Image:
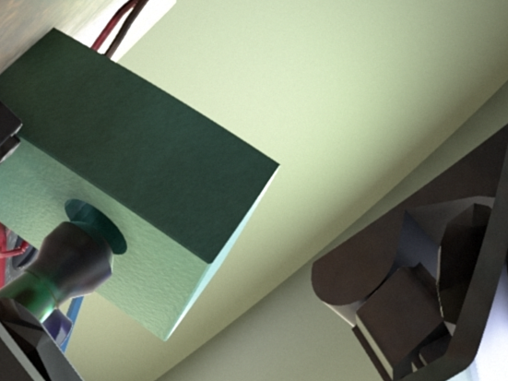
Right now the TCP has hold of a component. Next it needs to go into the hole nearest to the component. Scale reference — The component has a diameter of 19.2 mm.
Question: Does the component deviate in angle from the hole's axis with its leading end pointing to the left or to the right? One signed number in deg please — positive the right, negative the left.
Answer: 8

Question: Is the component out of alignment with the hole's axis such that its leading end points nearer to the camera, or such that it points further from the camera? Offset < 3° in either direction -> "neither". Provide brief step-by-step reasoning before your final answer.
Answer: If it were straight, the component would be seen about 68° from end-on
It's seen about 68° from end-on
Its rear end leans 68 - 68 = 0°
So: neither

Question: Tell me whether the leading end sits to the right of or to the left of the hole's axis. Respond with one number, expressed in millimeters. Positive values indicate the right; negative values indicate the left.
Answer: 2.5
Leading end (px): (95, 242)
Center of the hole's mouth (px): (95, 227)
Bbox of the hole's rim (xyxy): [64, 198, 127, 255]
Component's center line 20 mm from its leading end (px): (39, 290)
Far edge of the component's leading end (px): (87, 250)
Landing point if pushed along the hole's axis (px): (102, 233)
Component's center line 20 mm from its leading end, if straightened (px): (47, 298)
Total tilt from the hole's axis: 8°
